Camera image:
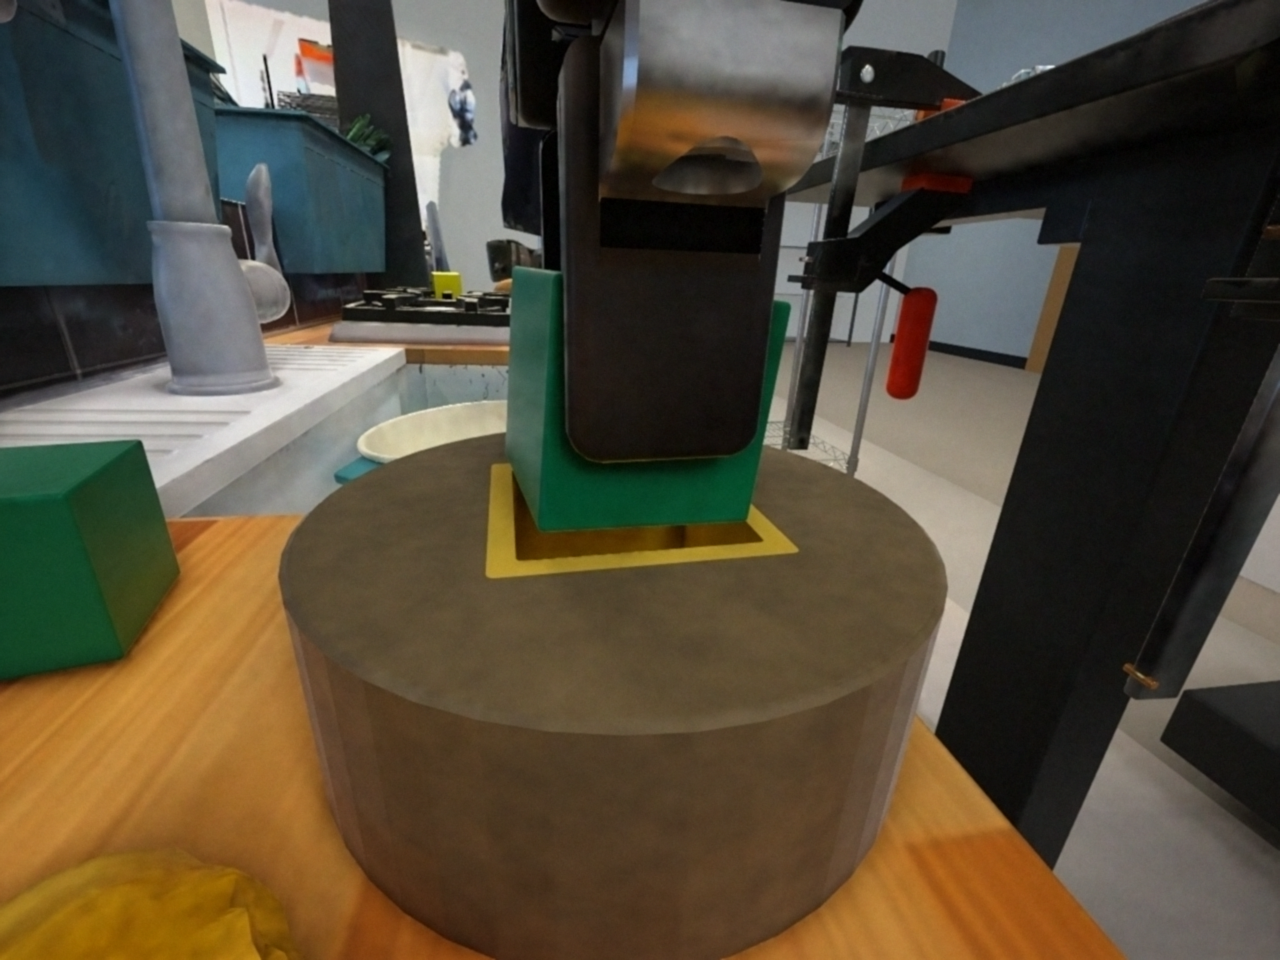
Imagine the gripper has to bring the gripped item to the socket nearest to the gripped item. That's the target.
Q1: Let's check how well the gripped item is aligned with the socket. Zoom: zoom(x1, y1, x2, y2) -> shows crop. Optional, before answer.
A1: zoom(390, 310, 940, 860)
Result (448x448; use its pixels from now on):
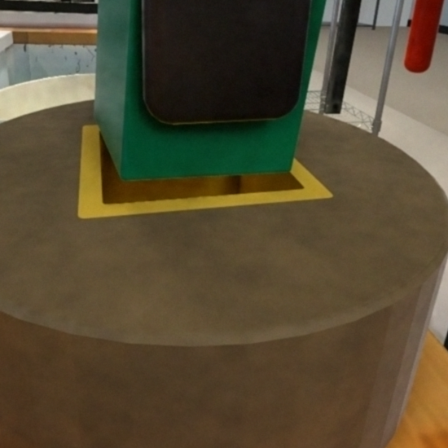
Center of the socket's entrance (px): [188, 155]
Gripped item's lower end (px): [184, 143]
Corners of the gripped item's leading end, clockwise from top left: [93, 118], [225, 118], [292, 173], [120, 182]
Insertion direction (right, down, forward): [-0.04, 0.93, 0.36]
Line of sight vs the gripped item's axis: 69.0°
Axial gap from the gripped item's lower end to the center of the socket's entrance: 2 mm
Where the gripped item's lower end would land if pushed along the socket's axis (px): [184, 152]

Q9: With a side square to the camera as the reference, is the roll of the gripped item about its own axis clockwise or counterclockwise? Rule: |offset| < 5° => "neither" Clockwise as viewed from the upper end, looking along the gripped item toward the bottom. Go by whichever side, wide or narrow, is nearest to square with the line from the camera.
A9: Counterclockwise

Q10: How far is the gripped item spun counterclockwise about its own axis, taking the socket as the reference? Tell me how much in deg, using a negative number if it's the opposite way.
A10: 7.4

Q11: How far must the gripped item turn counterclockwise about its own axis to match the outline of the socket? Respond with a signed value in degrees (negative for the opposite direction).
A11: -7.4

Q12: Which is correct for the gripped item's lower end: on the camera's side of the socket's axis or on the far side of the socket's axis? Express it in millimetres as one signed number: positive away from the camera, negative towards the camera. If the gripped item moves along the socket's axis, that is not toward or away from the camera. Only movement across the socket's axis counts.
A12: 2

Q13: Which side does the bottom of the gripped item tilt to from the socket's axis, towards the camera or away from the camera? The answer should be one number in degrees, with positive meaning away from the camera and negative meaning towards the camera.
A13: -0.6
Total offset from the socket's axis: 2 mm
